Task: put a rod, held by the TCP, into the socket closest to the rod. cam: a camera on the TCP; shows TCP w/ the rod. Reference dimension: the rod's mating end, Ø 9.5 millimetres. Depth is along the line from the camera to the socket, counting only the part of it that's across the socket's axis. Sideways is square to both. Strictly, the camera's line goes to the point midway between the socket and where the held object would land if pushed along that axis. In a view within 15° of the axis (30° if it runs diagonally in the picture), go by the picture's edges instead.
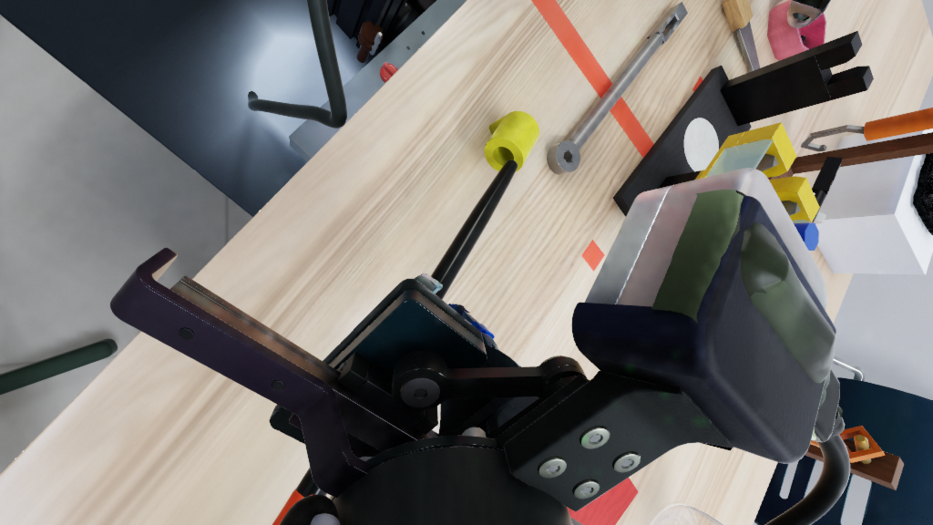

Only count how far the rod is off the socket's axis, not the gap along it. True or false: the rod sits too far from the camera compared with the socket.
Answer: False
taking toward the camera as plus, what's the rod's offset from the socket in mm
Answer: +4 mm
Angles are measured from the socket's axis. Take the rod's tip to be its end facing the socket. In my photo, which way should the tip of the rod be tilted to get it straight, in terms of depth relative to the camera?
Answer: Away from the camera
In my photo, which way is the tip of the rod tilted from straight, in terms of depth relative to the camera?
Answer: Toward the camera
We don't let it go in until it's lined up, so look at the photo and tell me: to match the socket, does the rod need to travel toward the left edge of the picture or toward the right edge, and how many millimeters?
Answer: Toward the left edge, 7 mm
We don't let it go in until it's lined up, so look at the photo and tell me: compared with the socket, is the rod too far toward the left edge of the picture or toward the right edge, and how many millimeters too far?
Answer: Toward the right edge, 7 mm
